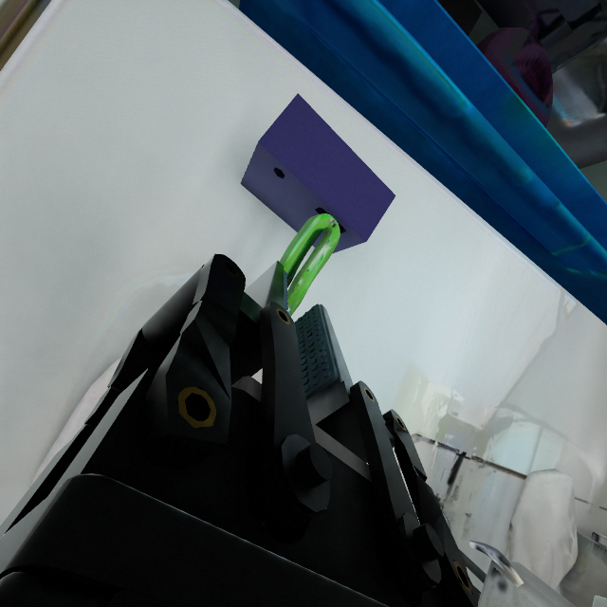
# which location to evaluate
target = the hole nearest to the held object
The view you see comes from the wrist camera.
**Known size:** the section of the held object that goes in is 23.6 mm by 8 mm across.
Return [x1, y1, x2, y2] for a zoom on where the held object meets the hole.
[240, 170, 400, 330]
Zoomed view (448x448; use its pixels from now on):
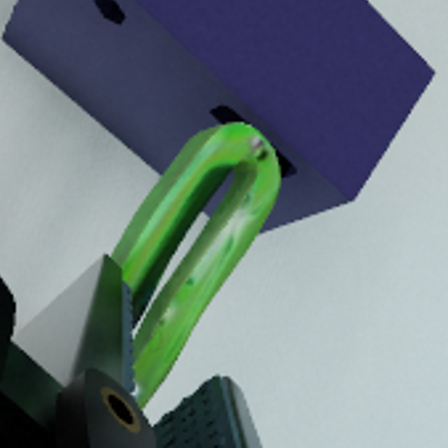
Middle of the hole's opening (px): x=254, y=141
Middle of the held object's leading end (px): x=256, y=139
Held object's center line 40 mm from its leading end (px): x=160, y=285
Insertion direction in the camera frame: [0.54, -0.81, 0.22]
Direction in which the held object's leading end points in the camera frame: [0.51, -0.82, 0.27]
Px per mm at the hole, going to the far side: 2.2
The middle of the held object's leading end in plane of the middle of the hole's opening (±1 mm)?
No
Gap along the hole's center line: 6.3 mm
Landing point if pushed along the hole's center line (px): x=271, y=117
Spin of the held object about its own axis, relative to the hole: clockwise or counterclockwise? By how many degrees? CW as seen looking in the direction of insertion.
Clockwise, 14.0°
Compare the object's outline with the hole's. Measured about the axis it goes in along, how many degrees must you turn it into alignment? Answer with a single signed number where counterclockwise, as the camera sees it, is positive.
+14.0 degrees
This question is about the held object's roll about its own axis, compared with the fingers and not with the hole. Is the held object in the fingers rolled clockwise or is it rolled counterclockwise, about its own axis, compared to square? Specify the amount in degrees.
Clockwise, 8.0°
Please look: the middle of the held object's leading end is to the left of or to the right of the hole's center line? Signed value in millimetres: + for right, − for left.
0.0
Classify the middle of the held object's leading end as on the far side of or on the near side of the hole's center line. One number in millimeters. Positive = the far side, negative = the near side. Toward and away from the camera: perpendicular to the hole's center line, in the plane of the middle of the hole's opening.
-12.7
